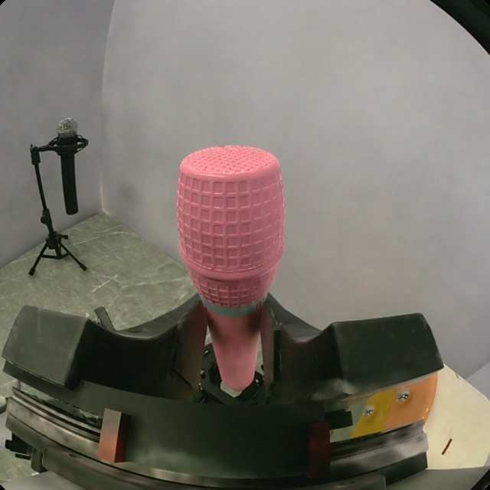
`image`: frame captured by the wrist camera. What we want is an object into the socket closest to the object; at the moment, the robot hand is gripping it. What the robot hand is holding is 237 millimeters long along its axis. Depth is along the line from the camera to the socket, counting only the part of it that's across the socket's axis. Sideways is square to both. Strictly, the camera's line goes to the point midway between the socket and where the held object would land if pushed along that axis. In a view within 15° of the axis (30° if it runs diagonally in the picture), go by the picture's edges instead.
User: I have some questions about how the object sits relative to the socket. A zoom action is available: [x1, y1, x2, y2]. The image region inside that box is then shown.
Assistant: [190, 330, 290, 430]
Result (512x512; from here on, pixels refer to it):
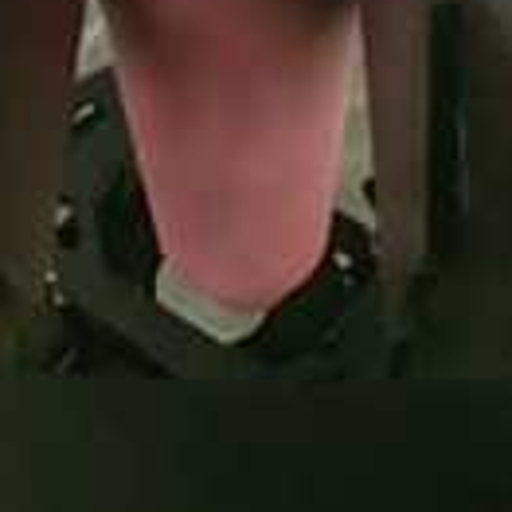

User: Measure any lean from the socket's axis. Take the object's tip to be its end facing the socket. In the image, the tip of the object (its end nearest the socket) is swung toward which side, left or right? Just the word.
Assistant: right

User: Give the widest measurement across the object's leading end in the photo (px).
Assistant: 79 px

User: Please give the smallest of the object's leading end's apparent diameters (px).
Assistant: 69 px

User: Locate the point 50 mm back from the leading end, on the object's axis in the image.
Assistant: [241, 201]

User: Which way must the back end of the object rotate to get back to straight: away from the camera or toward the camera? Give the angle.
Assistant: Away from the camera, 6°

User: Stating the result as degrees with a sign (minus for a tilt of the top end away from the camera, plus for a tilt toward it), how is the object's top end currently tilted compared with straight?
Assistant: +6°

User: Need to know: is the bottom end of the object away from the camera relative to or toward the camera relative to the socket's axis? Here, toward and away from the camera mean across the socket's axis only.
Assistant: toward

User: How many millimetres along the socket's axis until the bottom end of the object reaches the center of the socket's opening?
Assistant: Can't tell exactly at this size: roughly 23 to 54 mm. A closer look would help.

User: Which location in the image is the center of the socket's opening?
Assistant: [214, 286]

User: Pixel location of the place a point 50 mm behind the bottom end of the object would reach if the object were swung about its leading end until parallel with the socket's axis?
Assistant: [299, 202]

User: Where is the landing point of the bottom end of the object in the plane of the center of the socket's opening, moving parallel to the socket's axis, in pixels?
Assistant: [223, 313]

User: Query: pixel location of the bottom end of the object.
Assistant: [246, 281]
